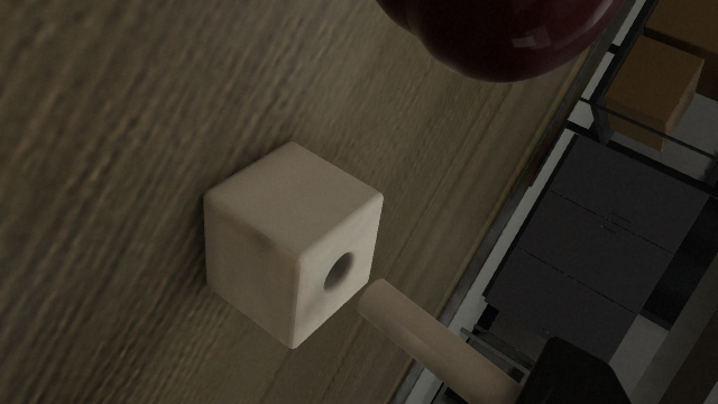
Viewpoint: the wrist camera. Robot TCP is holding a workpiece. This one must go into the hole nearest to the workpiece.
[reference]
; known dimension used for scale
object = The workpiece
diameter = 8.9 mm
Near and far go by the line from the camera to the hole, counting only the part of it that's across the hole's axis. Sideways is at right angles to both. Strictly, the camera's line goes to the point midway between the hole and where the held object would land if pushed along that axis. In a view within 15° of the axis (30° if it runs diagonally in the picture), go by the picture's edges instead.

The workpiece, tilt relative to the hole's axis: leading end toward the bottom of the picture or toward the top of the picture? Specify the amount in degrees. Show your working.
Leading end at [370, 294]
30 mm back along its center line: [484, 386]
If it were straight, that would be at [492, 376]
The difference has a component of 12.2 px toward the bottom of the picture
At about 5.22 px/mm, that's 12.2 / 5.22 = 2.3 mm
Its tail end leans asin(2.3 / 30) = 4° that way, so its leading end points toward the top of the picture
Answer: 4 deg up

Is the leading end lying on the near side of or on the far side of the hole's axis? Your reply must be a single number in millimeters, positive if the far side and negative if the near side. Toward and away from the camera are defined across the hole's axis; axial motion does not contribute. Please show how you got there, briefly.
Leading end at [370, 294], hole at [340, 273]
Gap along the axis ≈ 9.8 mm
Pushed straight in, it lands at [334, 271]
Its miss has a component of 5.8 px to the near side
Scale that way ≈ 1.68 px/mm
Offset = 5.8 / 1.68 = 3.5 mm
Answer: -3.5
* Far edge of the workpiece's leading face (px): [376, 298]
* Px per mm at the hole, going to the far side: 1.6
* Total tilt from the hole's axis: 5 deg
